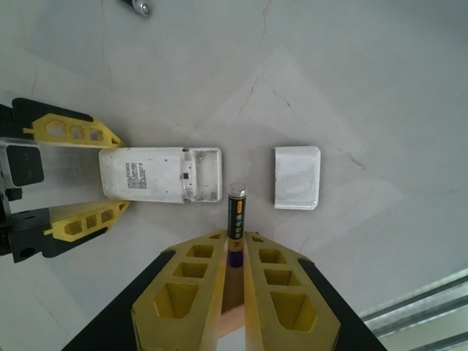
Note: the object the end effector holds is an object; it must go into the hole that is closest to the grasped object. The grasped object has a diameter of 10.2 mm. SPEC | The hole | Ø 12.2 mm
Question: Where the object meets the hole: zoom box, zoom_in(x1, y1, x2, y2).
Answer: zoom_in(180, 180, 290, 290)
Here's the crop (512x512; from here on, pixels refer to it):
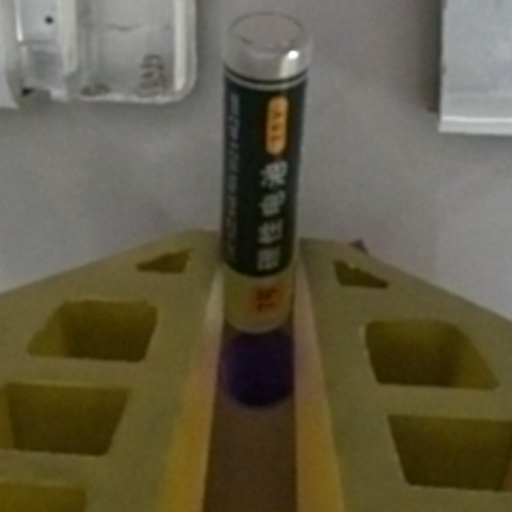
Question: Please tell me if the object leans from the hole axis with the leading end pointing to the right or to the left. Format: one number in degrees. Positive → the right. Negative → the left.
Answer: -7
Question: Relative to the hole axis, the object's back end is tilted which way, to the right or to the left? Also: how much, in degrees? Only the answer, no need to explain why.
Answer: right, 7°
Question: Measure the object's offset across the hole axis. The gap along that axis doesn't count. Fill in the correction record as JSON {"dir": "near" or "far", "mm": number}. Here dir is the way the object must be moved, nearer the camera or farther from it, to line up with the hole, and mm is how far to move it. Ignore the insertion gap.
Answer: {"dir": "far", "mm": 1.8}
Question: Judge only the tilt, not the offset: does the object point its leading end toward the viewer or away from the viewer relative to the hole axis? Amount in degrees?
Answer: toward, 4°
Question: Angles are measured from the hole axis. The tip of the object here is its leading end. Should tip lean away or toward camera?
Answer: away
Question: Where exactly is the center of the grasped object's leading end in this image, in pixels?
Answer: (254, 307)
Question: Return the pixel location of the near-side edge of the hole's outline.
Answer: (265, 406)
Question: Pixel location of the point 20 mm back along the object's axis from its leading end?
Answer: (259, 197)
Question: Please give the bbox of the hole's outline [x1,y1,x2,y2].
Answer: [221, 328, 299, 406]
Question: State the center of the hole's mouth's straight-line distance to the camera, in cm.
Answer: 11.7 cm
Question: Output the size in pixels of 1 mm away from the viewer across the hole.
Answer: 6.4
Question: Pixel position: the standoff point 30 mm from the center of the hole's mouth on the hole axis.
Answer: (243, 229)
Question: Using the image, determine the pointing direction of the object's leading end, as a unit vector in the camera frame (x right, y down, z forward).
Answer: [-0.03, 0.92, 0.40]
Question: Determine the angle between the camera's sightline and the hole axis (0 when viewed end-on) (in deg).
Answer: 31°
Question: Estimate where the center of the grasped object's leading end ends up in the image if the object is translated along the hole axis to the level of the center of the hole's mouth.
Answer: (262, 376)
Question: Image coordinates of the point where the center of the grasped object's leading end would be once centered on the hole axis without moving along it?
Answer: (251, 296)
